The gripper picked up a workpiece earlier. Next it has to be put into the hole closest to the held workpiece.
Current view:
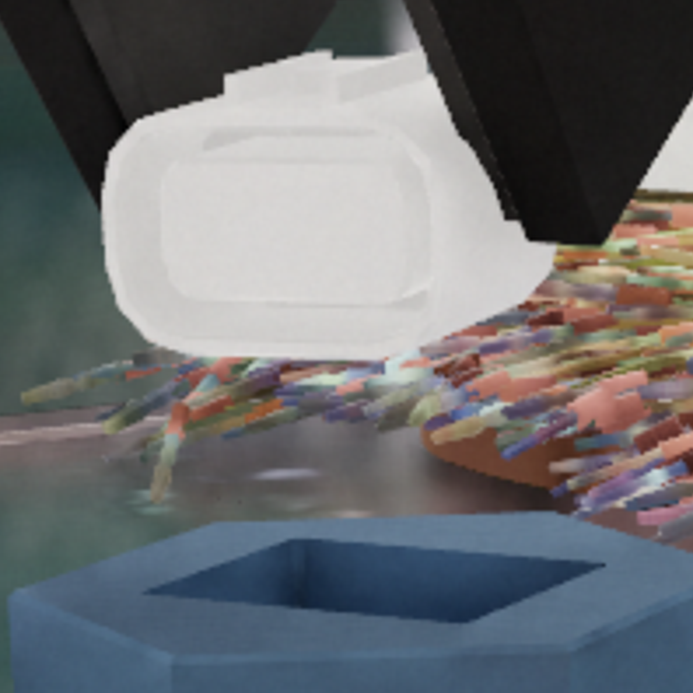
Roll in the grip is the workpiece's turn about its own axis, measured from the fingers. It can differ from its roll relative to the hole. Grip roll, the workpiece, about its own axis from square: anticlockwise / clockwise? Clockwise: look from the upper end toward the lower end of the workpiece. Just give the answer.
anticlockwise
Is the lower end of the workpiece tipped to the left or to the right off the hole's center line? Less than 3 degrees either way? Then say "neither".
neither
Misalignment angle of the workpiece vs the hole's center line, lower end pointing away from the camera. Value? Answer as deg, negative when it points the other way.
1
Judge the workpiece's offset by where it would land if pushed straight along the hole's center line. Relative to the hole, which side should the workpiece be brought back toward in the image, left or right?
Right
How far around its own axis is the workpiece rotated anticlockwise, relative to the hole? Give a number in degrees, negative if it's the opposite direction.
7
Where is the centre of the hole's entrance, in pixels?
[376, 578]
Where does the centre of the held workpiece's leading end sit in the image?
[340, 333]
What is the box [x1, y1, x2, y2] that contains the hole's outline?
[138, 537, 610, 624]
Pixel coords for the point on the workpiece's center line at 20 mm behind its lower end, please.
[327, 83]
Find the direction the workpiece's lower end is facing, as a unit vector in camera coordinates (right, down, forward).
[0.05, 0.98, 0.17]
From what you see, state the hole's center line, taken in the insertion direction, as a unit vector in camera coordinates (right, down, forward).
[0.04, 0.99, 0.16]
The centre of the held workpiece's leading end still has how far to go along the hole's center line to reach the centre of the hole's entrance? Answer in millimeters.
20 mm
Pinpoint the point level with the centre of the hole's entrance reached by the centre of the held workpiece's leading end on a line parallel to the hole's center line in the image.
[350, 582]
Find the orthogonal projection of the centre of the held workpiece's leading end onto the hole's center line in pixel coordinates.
[366, 330]
